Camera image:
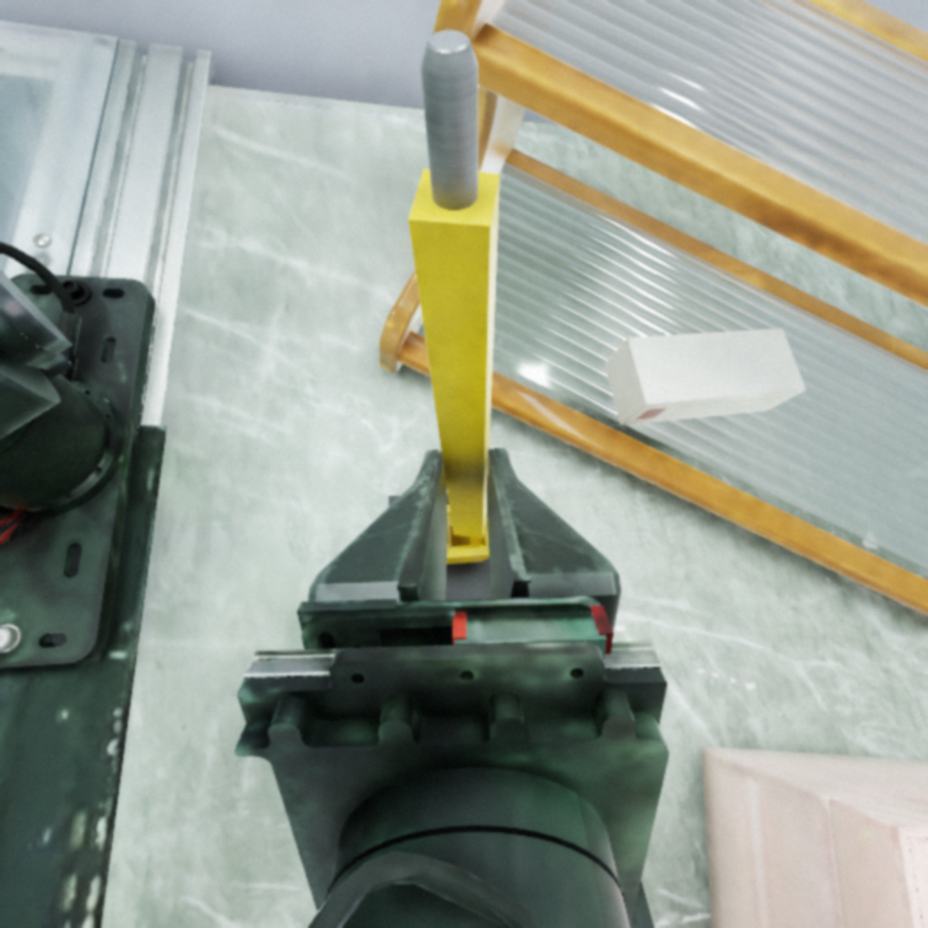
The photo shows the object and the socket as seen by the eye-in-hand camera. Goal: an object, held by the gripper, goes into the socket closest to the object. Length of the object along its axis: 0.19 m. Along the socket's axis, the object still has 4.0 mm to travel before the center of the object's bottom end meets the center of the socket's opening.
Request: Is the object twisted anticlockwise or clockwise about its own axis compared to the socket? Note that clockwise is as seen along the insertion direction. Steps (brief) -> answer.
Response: Across its leading end, its midline runs from (456, 523) to (483, 526)
Matched to the socket, that would run from (456, 526) to (483, 523)
So it's rolled about 15° clockwise
Answer: Clockwise
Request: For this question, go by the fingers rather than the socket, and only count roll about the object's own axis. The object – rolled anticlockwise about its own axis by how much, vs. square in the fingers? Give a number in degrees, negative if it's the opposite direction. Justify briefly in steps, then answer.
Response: Across its leading end, its midline runs from (456, 523) to (483, 526)
Square in the fingers, that would run from (456, 525) to (483, 524)
So it's rolled about 10° clockwise
Answer: -10
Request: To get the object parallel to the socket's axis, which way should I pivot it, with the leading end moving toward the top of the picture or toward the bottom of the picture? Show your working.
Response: Leading end at (470, 524)
50 mm back along its center line: (468, 481)
If it were straight, that would be at (493, 501)
The difference has a component of 20.2 px toward the top of the picture
At about 2.52 px/mm, that's 20.2 / 2.52 = 8.0 mm
Its back end leans asin(8.0 / 50) = 9° that way, so its leading end points toward the bottom of the picture
Answer: Up
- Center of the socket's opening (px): (465, 529)
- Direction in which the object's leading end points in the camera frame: [0.03, 0.45, 0.89]
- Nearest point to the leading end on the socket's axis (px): (467, 528)
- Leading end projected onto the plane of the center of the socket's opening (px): (468, 526)
